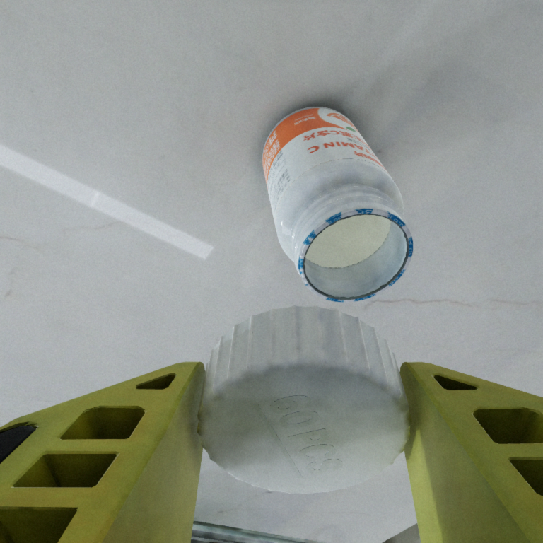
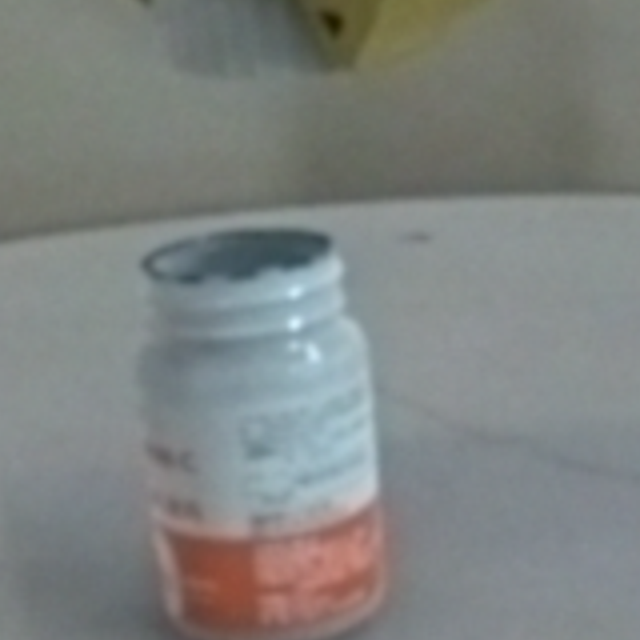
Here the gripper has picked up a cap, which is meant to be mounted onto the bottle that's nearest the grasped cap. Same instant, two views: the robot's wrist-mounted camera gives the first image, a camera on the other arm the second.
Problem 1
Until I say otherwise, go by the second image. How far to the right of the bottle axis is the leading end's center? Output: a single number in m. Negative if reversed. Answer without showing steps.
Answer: 0.012
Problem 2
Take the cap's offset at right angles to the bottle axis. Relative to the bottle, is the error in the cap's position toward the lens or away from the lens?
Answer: Toward the lens
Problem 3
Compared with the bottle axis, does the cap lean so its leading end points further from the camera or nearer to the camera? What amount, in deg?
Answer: 9 degrees further
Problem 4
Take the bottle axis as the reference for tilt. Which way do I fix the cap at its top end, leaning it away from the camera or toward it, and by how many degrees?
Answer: Away from the camera, 9°
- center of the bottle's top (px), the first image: [356, 260]
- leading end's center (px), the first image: [300, 378]
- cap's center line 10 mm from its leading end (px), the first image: [302, 415]
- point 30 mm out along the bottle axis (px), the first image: [387, 332]
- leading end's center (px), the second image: [289, 43]
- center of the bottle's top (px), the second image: [237, 251]
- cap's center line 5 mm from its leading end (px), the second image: [286, 16]
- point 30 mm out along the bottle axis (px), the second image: [221, 100]
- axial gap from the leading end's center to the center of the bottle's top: 0.043 m
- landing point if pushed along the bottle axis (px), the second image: [309, 272]
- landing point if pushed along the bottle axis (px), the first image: [277, 261]
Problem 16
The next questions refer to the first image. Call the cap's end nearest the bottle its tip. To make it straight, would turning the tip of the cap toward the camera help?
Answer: Yes
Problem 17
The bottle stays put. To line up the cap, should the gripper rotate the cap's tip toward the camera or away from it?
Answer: Rotate the tip 7° toward the camera.
